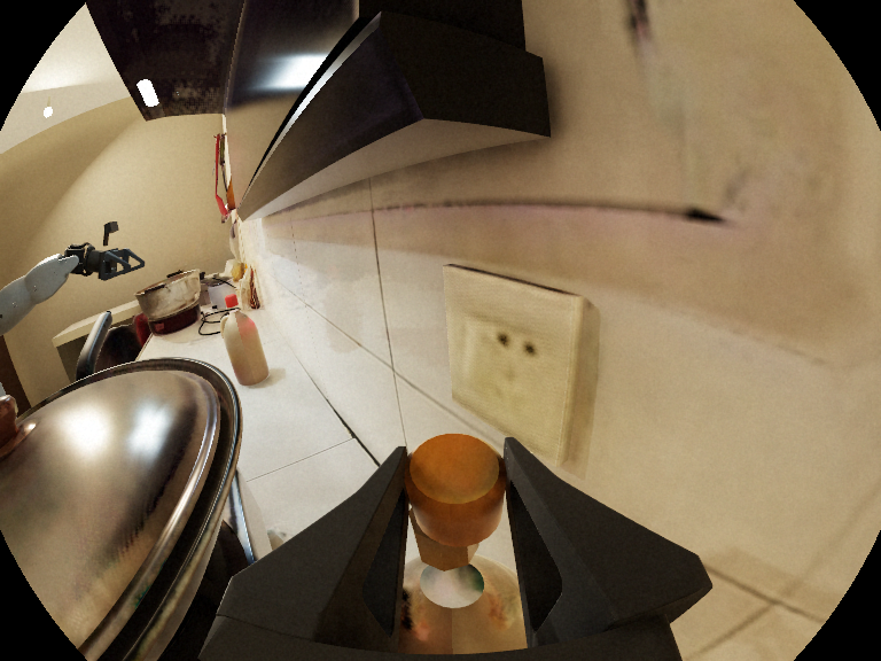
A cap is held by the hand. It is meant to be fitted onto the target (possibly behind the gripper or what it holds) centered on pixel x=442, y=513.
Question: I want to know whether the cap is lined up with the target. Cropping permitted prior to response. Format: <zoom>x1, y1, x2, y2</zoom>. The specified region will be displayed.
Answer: <zoom>340, 400, 550, 610</zoom>
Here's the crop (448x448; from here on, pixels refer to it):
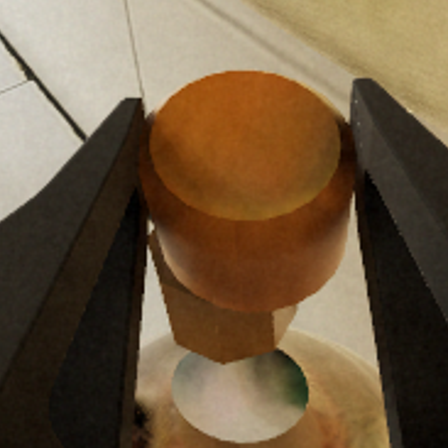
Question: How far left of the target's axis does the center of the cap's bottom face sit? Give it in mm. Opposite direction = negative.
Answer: -6.2
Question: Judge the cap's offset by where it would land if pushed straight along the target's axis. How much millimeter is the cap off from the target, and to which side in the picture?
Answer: 6.2 mm to the right
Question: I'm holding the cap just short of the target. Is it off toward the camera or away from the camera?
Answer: It's off toward the camera.
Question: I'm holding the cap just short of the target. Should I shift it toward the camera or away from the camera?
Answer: I should shift it away from the camera.
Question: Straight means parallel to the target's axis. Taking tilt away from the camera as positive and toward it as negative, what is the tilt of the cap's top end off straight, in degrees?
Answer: -9°
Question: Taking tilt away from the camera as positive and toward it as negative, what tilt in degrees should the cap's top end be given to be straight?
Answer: +9°
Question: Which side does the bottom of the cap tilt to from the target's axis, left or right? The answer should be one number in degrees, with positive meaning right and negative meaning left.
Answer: -2
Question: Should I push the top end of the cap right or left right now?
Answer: Left
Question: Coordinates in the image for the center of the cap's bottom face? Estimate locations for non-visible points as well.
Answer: [253, 229]
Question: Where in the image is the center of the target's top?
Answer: [220, 241]
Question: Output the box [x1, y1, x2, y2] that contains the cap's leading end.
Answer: [159, 155, 347, 312]
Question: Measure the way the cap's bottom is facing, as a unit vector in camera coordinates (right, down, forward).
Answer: [0.03, 0.86, 0.51]
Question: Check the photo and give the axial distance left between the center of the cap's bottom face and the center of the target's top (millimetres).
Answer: 7.0 mm
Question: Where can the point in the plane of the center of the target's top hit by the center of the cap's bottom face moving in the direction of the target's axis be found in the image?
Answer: [254, 251]
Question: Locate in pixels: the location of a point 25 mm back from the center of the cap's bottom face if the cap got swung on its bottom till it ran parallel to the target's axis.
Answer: [245, 134]
